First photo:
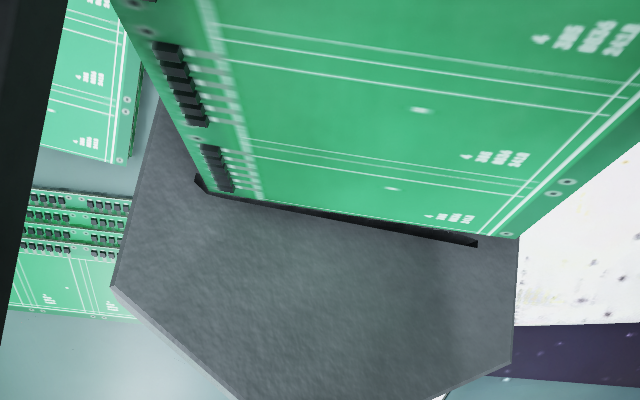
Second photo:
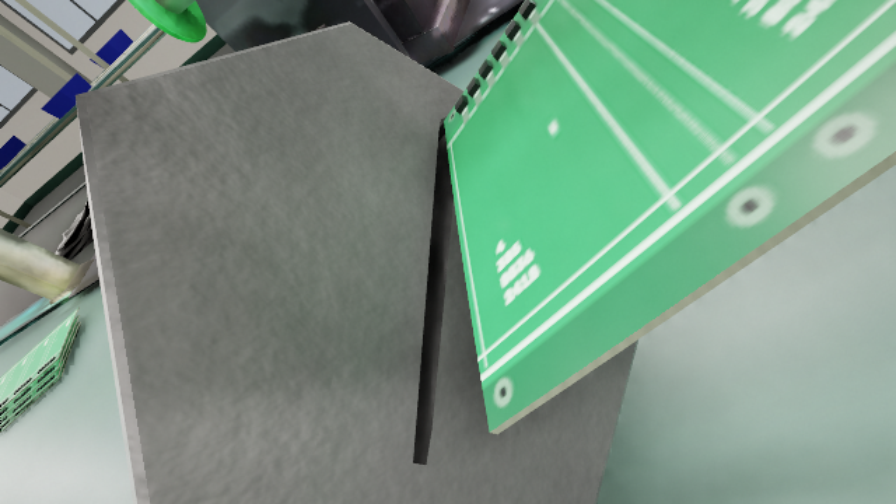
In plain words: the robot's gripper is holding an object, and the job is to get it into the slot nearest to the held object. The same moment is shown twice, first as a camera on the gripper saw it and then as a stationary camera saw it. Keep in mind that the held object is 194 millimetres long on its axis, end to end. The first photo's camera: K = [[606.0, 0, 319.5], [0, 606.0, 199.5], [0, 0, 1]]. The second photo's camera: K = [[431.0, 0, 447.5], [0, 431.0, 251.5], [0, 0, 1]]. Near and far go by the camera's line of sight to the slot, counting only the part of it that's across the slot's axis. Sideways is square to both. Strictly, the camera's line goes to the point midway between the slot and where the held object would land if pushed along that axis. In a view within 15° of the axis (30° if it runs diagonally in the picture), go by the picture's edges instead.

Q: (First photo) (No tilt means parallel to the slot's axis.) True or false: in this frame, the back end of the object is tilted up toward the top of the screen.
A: True

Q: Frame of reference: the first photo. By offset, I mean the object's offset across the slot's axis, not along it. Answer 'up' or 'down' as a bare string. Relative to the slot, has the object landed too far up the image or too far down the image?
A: down

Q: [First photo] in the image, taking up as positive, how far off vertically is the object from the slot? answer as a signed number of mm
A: -3 mm

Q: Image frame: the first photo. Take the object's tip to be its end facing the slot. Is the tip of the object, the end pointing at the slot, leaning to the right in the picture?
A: Yes

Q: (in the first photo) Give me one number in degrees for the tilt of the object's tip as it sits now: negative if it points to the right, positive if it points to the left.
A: -14.9°

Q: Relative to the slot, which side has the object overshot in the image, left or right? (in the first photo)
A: Right

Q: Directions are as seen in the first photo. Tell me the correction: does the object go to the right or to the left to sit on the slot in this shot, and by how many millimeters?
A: To the left, 1 millimeter
